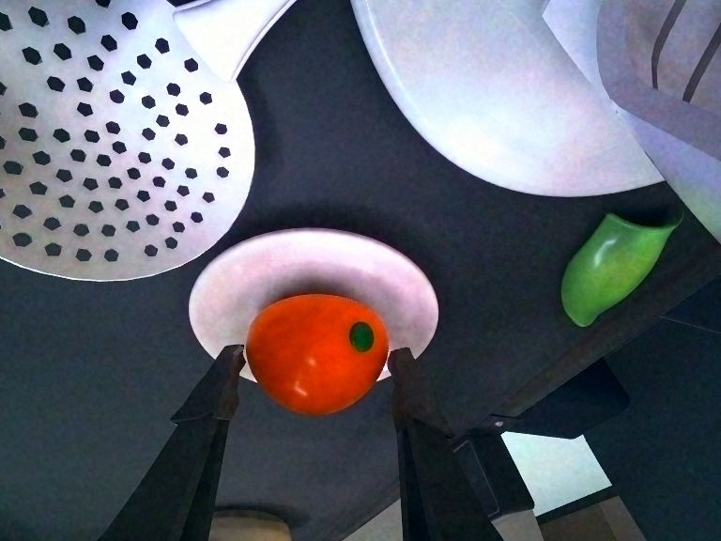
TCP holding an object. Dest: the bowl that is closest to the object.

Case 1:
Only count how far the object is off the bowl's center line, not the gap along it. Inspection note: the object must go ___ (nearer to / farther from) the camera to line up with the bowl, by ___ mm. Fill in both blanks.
Nearer to, 3.6 mm
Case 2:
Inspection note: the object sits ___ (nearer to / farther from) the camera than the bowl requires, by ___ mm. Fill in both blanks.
Farther from, 3.6 mm
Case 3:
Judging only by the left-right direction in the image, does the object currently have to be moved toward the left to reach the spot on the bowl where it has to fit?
Yes
